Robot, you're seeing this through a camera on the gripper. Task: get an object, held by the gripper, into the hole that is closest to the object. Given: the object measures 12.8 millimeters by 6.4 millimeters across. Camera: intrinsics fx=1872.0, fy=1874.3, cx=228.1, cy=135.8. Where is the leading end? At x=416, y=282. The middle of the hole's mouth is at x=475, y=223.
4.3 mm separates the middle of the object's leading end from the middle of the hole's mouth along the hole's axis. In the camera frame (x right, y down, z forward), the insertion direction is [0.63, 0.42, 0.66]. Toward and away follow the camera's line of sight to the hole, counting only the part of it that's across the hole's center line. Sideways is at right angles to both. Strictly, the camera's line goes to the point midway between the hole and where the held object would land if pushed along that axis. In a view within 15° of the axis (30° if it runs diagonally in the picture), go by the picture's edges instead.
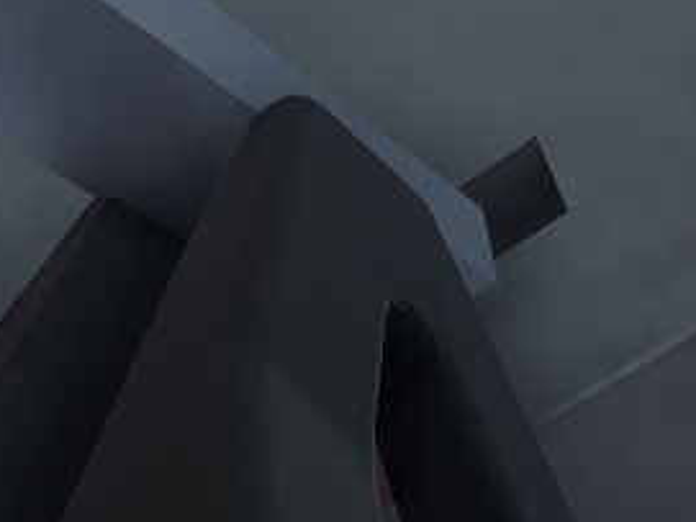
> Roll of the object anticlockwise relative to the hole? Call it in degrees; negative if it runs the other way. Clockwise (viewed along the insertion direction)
-8

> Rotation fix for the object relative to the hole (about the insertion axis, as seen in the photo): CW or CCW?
CCW

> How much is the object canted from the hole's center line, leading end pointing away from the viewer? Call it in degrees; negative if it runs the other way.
-1

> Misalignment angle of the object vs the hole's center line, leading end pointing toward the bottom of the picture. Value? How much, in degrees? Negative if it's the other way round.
1
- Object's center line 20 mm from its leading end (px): x=243, y=164
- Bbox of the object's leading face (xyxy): [340, 209, 498, 354]
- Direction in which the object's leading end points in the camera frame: [0.63, 0.44, 0.64]
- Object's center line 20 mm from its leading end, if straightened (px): x=244, y=170
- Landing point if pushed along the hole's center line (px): x=448, y=303
